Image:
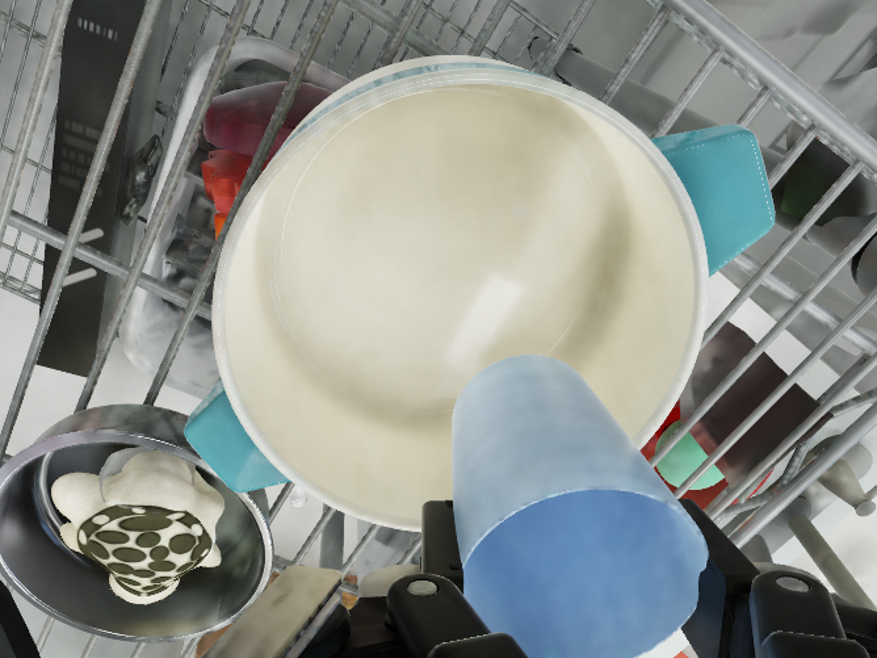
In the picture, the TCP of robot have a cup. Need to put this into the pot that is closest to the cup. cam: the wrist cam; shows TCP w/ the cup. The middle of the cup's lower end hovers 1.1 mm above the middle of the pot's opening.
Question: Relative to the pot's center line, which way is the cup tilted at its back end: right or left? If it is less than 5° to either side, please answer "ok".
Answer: ok
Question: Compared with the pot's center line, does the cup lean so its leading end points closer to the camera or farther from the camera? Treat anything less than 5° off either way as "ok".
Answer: ok
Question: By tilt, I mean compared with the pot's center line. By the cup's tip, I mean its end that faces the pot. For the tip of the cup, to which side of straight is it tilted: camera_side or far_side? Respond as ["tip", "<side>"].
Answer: ["tip", "far_side"]
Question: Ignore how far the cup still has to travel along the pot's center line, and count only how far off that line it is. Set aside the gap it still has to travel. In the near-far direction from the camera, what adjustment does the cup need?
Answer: Move it nearer the camera.
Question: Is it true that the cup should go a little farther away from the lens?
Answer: No
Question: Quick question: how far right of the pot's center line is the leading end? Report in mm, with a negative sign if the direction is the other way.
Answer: 9.3
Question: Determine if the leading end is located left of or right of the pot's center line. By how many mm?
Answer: 9.3 mm right
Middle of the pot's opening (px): (462, 346)
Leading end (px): (521, 416)
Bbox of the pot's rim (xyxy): [222, 83, 699, 526]
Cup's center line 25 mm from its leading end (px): (539, 468)
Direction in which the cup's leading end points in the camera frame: [-0.04, -0.54, 0.84]
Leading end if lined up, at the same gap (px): (463, 348)
